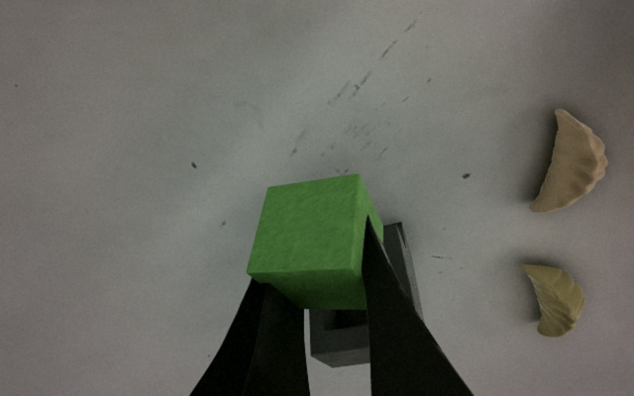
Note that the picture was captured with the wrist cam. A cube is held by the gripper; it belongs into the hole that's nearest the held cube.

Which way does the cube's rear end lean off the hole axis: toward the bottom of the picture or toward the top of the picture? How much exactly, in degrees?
1.0° up
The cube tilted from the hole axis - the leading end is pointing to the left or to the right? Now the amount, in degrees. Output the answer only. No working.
0.3° right
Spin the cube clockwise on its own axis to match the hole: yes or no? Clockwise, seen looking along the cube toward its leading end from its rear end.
No
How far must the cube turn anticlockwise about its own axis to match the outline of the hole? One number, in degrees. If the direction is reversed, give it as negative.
10.2
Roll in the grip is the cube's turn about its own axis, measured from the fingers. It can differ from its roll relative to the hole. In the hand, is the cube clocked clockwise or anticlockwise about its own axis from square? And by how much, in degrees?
9.7° clockwise
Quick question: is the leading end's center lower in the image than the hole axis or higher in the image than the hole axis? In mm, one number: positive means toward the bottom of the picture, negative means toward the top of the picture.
5.0
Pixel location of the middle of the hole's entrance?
[356, 288]
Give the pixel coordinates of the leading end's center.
[339, 267]
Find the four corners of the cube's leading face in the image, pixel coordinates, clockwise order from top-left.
[305, 233], [383, 226], [382, 310], [292, 309]
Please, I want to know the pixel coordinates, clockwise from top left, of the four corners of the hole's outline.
[320, 264], [386, 249], [400, 318], [324, 331]
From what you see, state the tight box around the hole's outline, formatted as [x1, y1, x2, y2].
[320, 249, 400, 331]
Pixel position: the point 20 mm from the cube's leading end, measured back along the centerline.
[320, 242]
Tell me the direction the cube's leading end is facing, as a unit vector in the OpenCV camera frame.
[0.37, 0.57, 0.74]
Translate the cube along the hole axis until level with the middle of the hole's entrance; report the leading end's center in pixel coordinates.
[364, 298]
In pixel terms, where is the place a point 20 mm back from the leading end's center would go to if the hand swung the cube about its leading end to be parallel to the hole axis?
[320, 243]
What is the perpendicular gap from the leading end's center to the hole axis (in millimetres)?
6.1
